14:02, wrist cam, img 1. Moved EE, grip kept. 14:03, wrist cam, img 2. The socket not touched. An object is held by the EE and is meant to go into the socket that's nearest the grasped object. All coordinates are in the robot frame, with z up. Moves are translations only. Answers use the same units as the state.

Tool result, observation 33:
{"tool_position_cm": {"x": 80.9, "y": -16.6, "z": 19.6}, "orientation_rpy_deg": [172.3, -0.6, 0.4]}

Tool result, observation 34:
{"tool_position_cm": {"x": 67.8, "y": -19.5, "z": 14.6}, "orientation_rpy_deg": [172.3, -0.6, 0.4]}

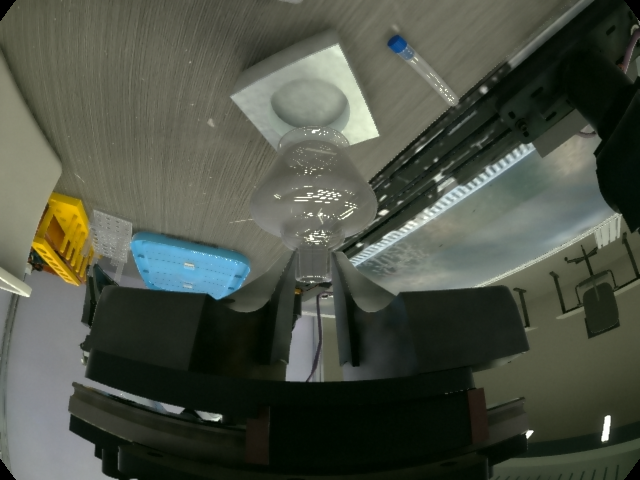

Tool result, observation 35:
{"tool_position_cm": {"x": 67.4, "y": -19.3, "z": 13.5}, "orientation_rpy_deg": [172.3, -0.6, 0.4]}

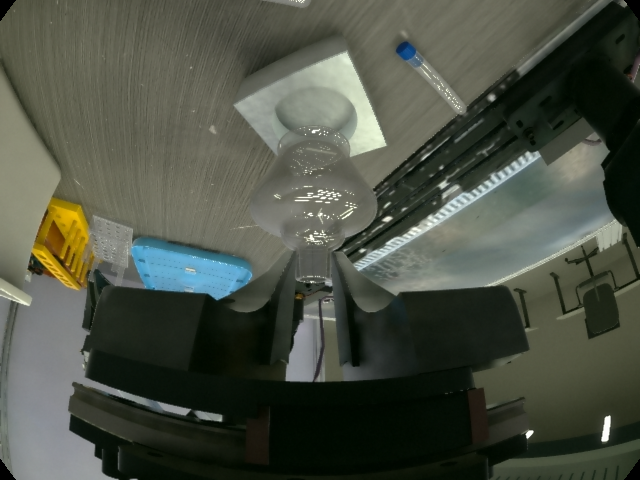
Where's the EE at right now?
{"x": 67.4, "y": -19.3, "z": 13.5}
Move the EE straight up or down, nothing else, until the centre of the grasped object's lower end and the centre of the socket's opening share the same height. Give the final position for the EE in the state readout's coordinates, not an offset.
{"x": 67.4, "y": -19.3, "z": 11.6}
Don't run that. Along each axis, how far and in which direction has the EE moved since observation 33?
{"x": -13.5, "y": -2.7, "z": -6.1}
